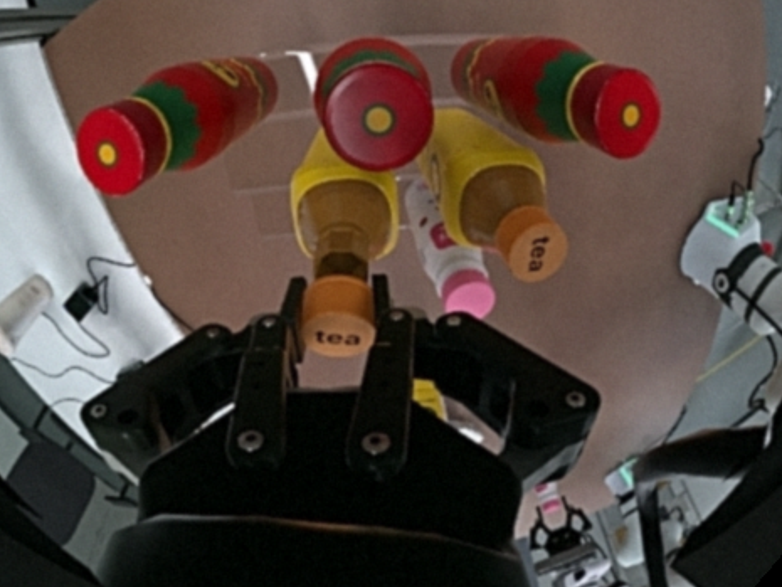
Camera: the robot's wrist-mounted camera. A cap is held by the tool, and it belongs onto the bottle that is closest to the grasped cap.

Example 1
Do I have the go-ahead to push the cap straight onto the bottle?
No. Tilt the cap's rear end 2 deg left and 11 deg closer to the camera, pivoting on its leading end. Shift the cap 8.6 mm closer to the camera. Then push it straight on.

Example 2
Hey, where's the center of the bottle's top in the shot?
(340, 272)

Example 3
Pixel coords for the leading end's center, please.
(339, 298)

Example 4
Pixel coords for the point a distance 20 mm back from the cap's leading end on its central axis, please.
(338, 335)

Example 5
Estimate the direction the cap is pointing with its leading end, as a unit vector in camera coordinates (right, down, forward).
[-0.02, -0.61, 0.80]

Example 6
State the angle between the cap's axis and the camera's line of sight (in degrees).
50 deg

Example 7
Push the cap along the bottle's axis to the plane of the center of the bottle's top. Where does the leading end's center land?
(340, 288)

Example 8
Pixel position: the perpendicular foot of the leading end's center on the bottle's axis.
(339, 282)

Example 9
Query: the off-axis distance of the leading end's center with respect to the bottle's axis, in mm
8.7 mm
